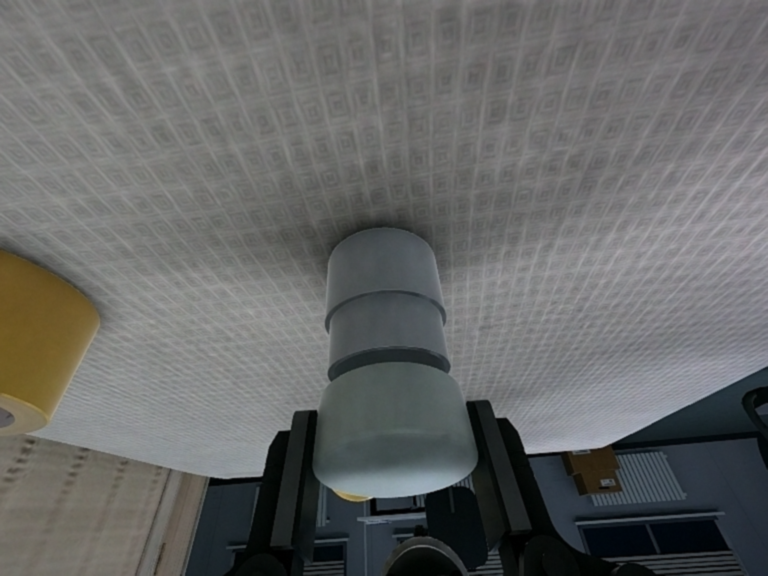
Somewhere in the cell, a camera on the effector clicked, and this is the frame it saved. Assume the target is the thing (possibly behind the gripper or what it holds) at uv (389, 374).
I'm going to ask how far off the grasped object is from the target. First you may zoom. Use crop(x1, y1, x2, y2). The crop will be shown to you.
crop(290, 270, 500, 480)
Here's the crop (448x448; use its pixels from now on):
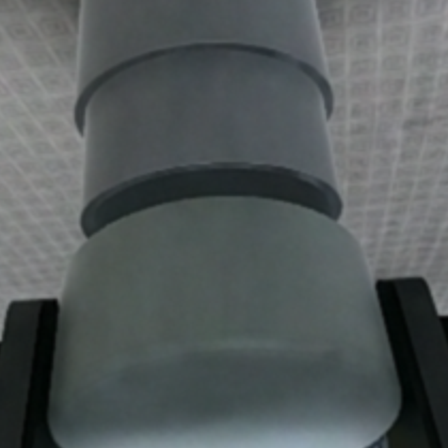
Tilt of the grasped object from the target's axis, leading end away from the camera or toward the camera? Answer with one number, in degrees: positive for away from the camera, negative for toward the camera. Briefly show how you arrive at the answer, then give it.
If it were straight, the grasped object would be seen about 73° from end-on
It's seen about 61° from end-on
Its tail end leans 73 - 61 = 12° toward the camera, so its leading end points away from the camera
Final answer: 12
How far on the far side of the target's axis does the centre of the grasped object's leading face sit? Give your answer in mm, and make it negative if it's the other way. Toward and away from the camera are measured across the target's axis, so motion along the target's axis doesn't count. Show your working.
Leading end at (216, 287), target at (211, 222)
Gap along the axis ≈ 9.7 mm
Pushed straight on, it lands at (212, 232)
Its miss has a component of 10.0 px away from the camera
Scale that way ≈ 2.18 px/mm
Offset = 10.0 / 2.18 = 4.6 mm
Final answer: 4.6
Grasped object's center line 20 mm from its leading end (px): (225, 411)
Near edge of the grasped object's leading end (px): (210, 195)
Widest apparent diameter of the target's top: 263 px
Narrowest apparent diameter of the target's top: 101 px
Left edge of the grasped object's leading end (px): (64, 298)
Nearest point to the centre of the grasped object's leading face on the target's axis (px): (215, 278)
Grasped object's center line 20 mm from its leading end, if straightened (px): (225, 420)
